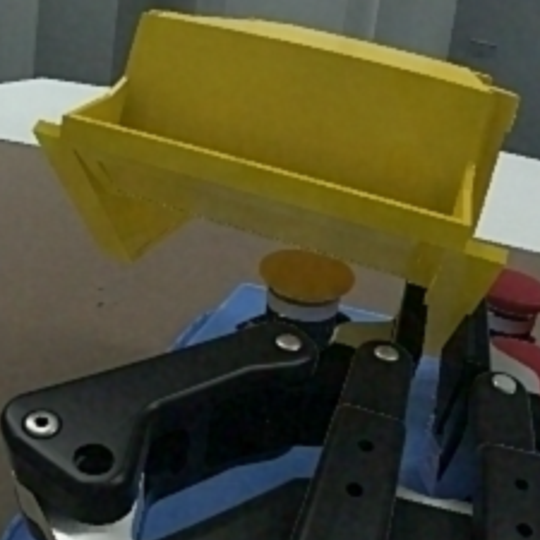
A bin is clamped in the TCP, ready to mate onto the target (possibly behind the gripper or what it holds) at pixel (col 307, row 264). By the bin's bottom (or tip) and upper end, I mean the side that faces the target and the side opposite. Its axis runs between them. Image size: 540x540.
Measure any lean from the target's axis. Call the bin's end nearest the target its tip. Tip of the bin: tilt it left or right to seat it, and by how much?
Right by 4°
